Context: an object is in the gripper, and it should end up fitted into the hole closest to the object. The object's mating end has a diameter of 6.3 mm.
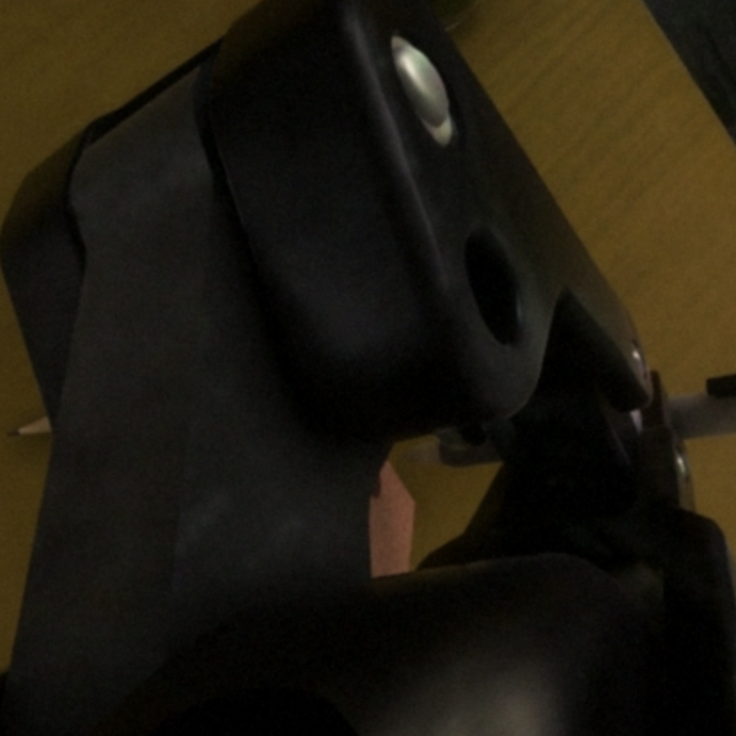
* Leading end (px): (400,456)
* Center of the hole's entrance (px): (374,482)
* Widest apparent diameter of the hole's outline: 32 px
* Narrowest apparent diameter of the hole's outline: 12 px
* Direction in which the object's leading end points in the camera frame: [-0.80, 0.24, 0.55]
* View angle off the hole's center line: 67°
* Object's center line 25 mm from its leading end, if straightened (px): (481,442)
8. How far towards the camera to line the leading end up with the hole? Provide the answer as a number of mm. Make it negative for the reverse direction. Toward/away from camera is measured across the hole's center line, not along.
0.3
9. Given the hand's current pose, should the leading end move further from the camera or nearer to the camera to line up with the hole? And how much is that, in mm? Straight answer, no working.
0.3 mm nearer
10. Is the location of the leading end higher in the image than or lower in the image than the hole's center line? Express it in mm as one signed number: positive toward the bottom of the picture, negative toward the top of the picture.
-6.0
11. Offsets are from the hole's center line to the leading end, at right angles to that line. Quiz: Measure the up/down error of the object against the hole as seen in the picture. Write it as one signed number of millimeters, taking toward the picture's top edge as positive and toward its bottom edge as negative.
+6.0 mm
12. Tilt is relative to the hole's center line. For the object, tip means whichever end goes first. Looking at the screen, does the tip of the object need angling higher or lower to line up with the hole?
Lower
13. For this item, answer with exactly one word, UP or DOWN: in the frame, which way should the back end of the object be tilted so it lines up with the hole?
UP
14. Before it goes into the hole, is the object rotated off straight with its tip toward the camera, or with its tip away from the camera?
It's rotated with its tip away from the camera.
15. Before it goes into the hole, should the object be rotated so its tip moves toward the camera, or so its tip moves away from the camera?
It should be rotated so its tip moves toward the camera.
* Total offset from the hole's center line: 6.0 mm
